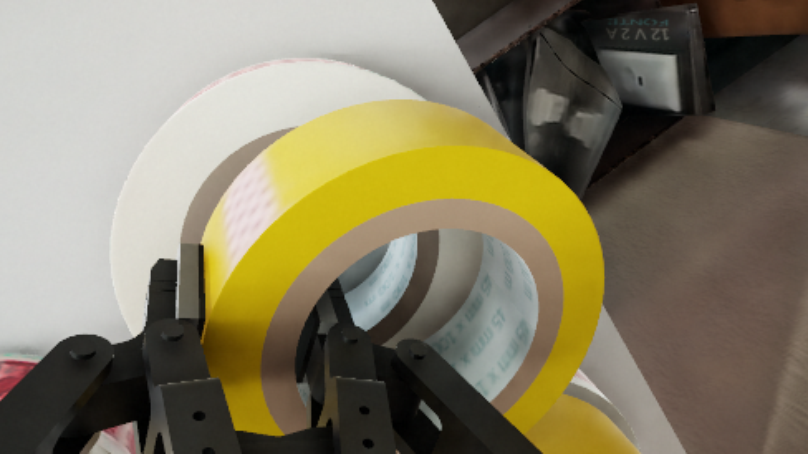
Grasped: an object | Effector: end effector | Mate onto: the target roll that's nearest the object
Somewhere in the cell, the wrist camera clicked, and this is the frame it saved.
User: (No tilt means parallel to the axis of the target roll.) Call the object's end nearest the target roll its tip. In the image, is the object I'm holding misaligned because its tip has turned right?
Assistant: No

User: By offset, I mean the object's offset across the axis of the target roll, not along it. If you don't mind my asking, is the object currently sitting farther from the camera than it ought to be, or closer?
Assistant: farther

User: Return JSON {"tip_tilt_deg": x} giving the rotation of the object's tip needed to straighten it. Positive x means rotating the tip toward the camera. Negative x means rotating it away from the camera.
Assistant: {"tip_tilt_deg": -13}

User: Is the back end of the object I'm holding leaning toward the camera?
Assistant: No.

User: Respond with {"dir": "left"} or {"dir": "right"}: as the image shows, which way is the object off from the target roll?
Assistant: {"dir": "right"}

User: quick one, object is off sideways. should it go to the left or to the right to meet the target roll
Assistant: to the left

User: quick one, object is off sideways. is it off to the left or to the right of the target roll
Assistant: to the right
